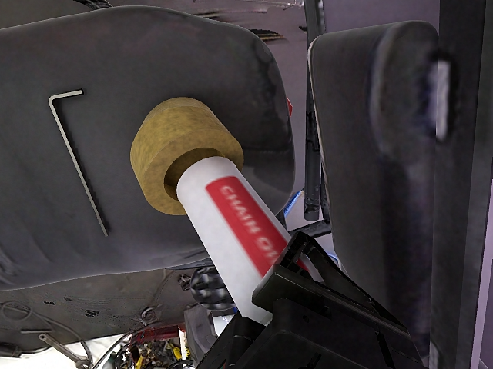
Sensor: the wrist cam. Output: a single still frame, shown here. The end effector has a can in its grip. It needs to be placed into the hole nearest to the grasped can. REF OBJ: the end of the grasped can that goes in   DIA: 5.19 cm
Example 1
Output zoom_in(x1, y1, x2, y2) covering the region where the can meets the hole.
zoom_in(50, 50, 280, 280)
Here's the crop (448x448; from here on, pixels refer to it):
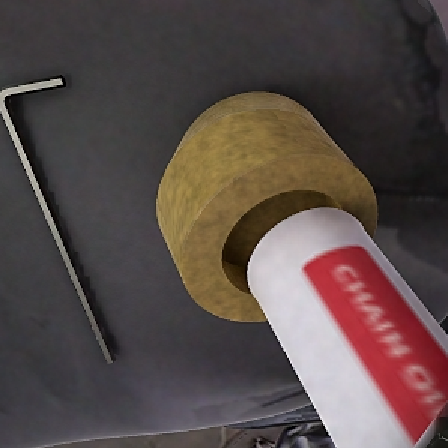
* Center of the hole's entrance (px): [287, 246]
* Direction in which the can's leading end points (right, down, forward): [-0.49, -0.62, 0.61]
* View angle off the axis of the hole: 45 deg
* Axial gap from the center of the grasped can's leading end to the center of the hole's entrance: 3 mm
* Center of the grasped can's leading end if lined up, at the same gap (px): [290, 251]
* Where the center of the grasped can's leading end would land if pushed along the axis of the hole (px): [304, 254]

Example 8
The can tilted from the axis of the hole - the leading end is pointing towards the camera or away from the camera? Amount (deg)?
Towards, 1 deg

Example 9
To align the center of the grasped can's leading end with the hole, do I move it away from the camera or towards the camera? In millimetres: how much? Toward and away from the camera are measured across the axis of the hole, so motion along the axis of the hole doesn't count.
Towards, 9 mm

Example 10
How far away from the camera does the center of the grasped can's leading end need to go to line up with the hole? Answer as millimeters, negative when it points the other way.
-9

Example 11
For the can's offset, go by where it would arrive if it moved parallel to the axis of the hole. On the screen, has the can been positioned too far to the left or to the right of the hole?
It has been positioned too far to the right.

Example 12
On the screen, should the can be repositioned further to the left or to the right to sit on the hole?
It should be repositioned further to the left.
